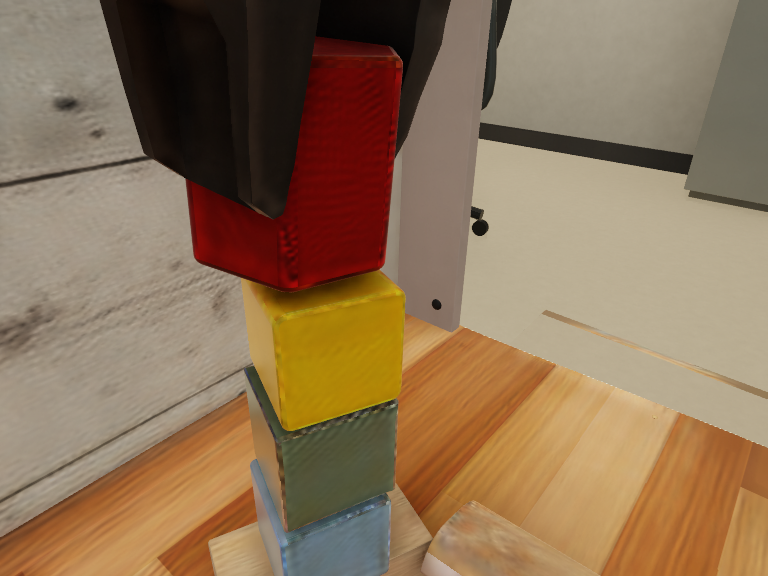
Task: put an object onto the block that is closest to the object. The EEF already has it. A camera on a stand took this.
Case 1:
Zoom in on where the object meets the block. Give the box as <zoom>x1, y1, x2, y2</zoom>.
<zoom>120, 50, 490, 420</zoom>
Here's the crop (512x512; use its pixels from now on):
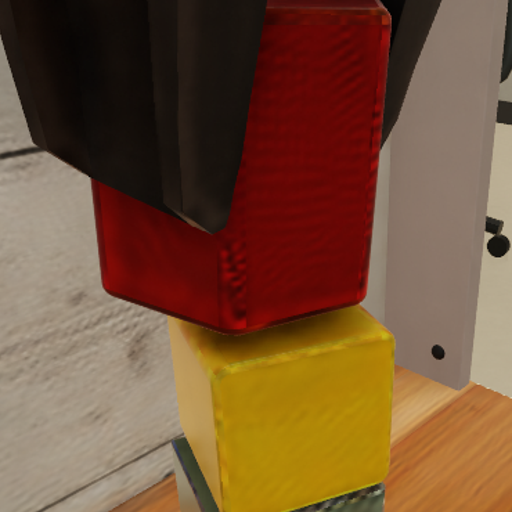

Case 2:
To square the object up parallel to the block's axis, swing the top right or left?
left

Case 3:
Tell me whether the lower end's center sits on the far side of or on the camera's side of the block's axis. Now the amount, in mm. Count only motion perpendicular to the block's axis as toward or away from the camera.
far side, 3.4 mm

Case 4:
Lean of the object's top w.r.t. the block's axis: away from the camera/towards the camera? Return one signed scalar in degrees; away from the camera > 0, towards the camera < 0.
-2

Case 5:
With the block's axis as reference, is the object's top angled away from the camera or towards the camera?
towards

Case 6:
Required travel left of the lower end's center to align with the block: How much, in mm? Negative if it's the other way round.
-4.8

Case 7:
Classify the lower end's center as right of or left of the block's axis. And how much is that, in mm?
left, 4.8 mm
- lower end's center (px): x=242, y=272
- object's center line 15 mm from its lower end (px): x=242, y=180
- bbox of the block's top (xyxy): [165, 261, 396, 370]
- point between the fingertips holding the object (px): x=240, y=160
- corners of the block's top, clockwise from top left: x=165, y=287, x=319, y=261, x=396, y=330, x=214, y=370
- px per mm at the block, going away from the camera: 2.8
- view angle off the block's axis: 64°
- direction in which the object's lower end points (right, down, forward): [-0.08, 0.87, 0.49]
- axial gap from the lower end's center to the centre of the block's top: 4.9 mm
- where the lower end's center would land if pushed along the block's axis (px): x=244, y=300
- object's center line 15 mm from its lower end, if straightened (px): x=236, y=179
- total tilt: 4°
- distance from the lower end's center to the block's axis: 5.9 mm
